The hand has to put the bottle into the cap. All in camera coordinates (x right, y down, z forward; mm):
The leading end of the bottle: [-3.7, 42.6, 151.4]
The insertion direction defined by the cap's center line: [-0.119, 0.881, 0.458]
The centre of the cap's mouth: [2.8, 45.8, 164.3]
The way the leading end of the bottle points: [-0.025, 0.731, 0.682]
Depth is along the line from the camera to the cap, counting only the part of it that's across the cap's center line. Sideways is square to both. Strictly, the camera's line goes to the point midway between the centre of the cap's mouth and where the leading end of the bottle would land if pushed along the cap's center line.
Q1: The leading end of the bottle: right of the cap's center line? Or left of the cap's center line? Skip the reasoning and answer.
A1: left
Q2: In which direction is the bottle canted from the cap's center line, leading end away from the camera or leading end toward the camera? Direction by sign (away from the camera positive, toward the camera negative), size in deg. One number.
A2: 16
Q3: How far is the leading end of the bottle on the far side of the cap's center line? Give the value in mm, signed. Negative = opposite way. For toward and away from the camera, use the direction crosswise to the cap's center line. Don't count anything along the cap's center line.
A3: -10.7
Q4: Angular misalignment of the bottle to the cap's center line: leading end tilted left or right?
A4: right
